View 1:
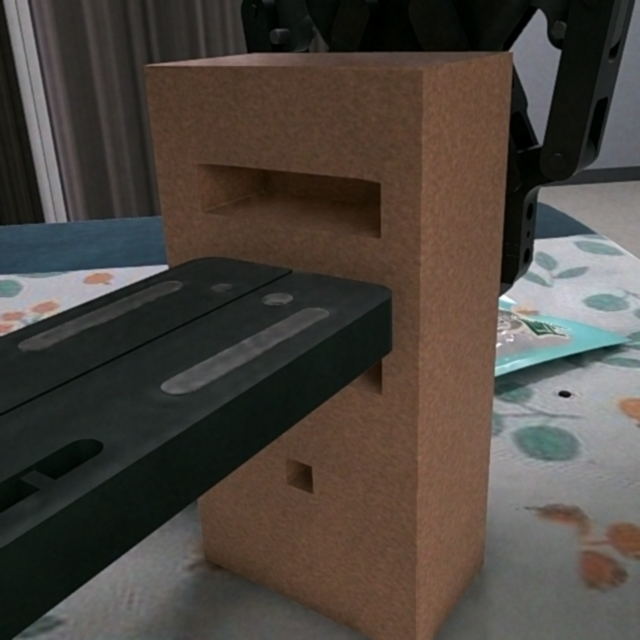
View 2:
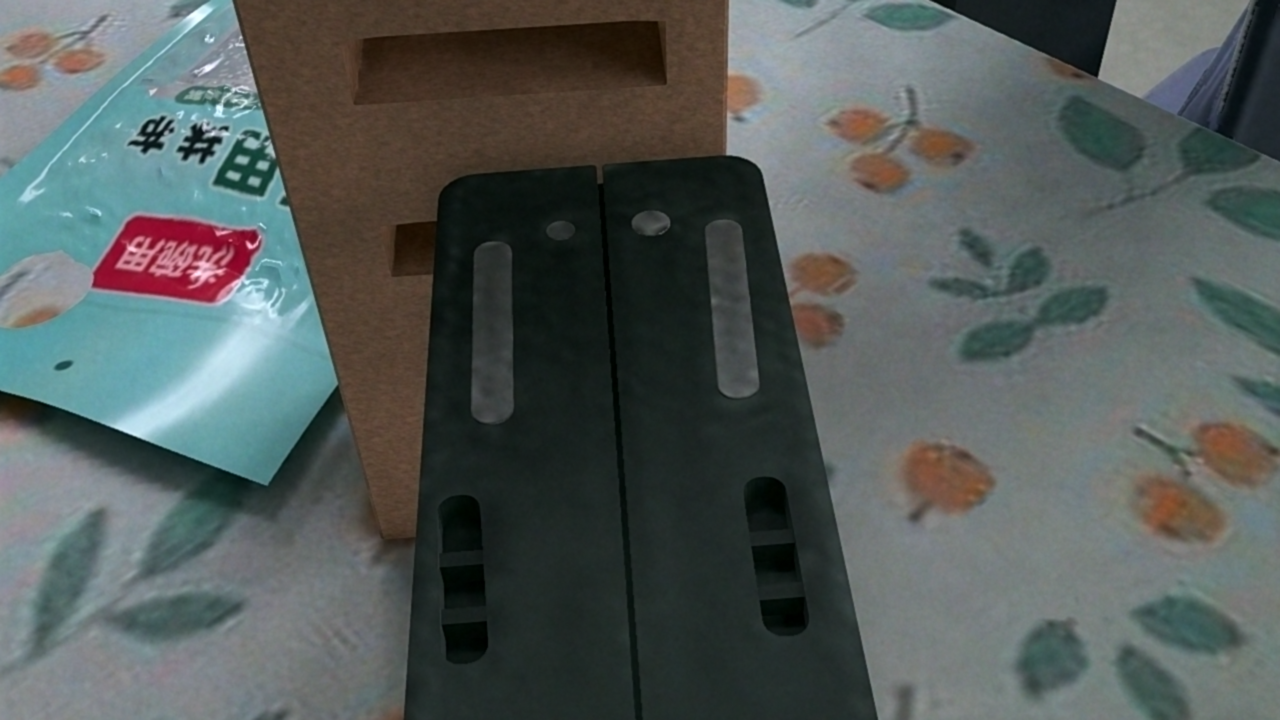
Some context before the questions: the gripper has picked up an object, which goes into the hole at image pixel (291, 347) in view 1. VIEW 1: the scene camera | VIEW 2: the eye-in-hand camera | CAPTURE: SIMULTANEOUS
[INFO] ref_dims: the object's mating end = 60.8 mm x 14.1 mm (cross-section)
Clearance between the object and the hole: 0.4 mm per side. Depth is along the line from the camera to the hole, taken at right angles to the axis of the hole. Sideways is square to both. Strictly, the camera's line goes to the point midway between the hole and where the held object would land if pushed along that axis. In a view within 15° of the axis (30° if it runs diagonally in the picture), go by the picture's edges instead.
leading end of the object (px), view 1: (297, 295)
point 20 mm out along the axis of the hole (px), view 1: (248, 374)
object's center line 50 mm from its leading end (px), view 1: (151, 373)
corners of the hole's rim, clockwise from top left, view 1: (211, 305), (381, 346), (382, 395), (215, 348)
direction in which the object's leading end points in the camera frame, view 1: [0.57, -0.34, 0.75]
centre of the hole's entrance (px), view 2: (528, 241)
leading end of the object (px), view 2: (601, 192)
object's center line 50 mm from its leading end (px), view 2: (614, 377)
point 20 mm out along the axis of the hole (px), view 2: (528, 304)
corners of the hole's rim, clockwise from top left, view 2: (379, 224), (669, 205), (670, 258), (391, 277)
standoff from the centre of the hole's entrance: 17 mm
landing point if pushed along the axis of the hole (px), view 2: (597, 140)
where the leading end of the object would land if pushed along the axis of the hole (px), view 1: (335, 275)
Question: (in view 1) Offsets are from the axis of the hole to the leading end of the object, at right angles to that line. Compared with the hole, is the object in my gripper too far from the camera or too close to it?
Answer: It's too close to the camera.
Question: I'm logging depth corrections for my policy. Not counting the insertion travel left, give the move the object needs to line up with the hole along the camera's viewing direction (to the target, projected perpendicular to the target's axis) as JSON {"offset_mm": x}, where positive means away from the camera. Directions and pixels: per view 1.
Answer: {"offset_mm": 28}
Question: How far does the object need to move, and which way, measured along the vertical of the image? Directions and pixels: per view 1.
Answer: 12 mm toward the bottom
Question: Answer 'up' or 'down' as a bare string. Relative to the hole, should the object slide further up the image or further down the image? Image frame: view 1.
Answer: down
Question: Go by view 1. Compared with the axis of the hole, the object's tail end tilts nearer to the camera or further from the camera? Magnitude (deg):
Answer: further, 0.1 degrees
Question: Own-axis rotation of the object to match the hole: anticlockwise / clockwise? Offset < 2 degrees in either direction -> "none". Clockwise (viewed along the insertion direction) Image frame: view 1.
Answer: none
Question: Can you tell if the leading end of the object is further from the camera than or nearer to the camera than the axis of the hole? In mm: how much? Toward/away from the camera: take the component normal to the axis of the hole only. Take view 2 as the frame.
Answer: nearer, 26 mm
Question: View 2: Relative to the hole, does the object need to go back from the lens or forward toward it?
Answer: Back from the lens, 26 mm.
